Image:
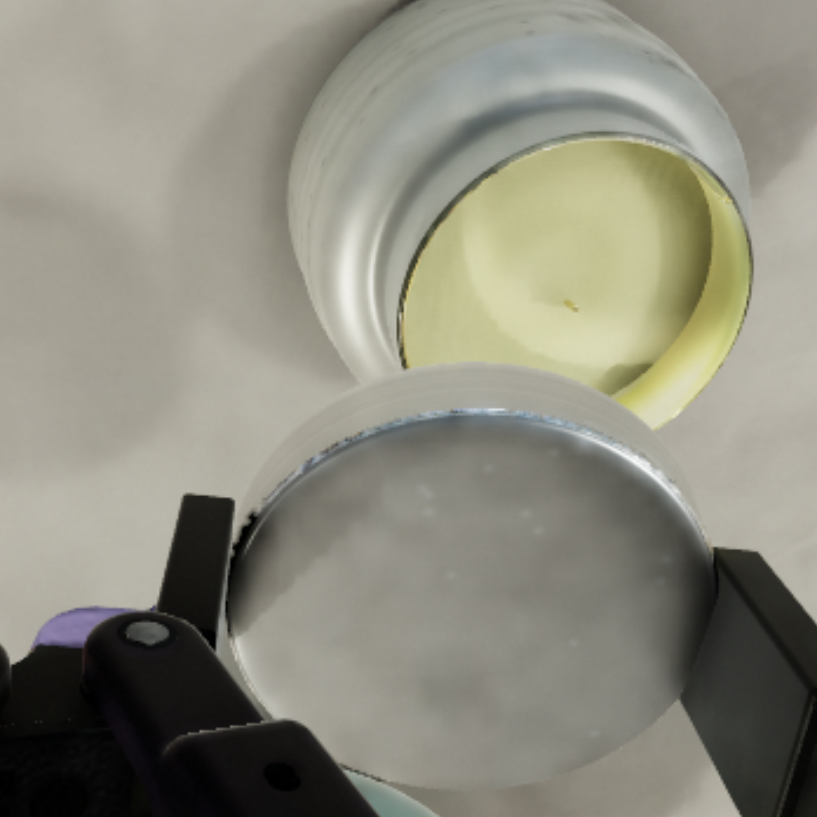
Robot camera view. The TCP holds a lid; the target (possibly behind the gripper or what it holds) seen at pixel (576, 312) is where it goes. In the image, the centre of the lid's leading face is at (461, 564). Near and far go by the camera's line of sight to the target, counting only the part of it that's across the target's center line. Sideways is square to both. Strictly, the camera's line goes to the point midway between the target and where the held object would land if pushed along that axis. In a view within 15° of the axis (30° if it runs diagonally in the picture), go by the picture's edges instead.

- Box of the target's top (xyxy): [398, 131, 752, 465]
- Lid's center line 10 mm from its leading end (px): (466, 610)
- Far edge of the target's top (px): (639, 442)
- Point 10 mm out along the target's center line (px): (596, 339)
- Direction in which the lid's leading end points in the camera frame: [0.07, -0.55, 0.83]
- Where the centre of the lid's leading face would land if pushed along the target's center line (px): (401, 410)
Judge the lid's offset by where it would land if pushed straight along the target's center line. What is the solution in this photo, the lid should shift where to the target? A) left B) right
B
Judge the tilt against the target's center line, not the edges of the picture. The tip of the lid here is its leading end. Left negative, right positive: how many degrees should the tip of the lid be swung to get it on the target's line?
-9°
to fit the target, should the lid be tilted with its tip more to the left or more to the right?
left
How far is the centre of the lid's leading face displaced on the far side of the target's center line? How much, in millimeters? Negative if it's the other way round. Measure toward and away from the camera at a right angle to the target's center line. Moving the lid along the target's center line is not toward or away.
0.5
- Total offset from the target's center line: 32.5 mm
